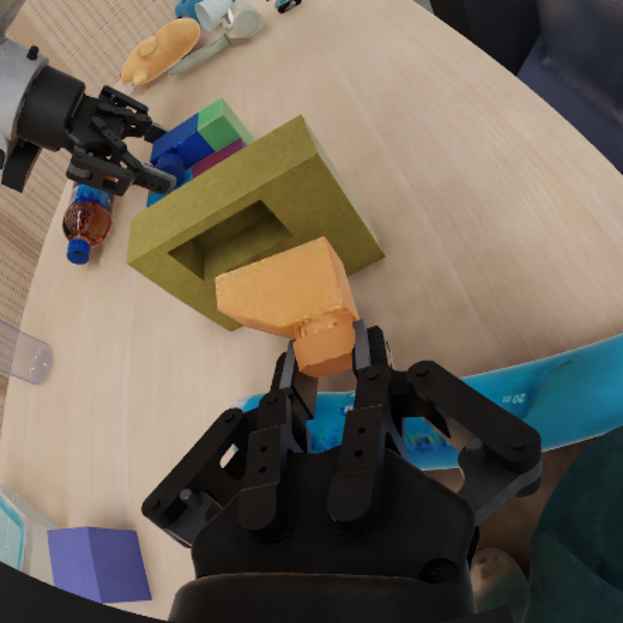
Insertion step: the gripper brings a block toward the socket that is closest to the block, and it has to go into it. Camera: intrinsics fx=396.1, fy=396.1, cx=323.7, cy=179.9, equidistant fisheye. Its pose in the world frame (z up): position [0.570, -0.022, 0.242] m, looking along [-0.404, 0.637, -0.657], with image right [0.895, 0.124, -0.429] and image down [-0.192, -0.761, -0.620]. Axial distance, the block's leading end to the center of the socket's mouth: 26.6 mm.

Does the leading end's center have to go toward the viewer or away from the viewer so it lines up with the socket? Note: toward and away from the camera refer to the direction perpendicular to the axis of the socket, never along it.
Away
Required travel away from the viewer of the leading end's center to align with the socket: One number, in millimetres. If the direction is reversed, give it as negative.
3.7
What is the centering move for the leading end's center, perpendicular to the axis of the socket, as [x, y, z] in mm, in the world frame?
[-21.5, -9.5, 8.1]
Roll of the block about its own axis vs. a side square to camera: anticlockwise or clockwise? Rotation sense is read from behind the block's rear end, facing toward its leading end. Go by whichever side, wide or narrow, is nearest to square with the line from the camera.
Anticlockwise
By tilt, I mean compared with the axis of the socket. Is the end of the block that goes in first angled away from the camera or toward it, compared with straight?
toward
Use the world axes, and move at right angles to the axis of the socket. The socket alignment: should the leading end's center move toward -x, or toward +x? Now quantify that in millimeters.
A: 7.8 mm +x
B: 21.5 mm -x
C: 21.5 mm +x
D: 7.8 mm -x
B
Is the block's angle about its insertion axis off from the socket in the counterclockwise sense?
No.
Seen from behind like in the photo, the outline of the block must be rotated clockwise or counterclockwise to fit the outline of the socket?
counterclockwise
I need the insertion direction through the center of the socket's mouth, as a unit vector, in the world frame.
[-0.40, 0.91, 0.00]
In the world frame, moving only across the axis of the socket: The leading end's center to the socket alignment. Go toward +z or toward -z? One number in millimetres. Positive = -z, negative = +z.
-8.1
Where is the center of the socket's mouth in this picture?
(229, 244)
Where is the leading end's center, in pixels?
(279, 270)
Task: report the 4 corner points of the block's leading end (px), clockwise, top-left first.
(213, 276), (324, 235), (342, 262), (243, 298)
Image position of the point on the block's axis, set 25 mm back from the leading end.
(288, 313)
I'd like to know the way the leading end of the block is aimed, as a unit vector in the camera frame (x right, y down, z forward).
[-0.23, -0.72, 0.65]
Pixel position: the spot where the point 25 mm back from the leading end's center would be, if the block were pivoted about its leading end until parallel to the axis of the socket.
(289, 309)
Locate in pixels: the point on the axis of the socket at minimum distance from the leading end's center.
(234, 281)
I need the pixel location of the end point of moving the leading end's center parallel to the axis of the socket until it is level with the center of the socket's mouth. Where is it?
(271, 233)
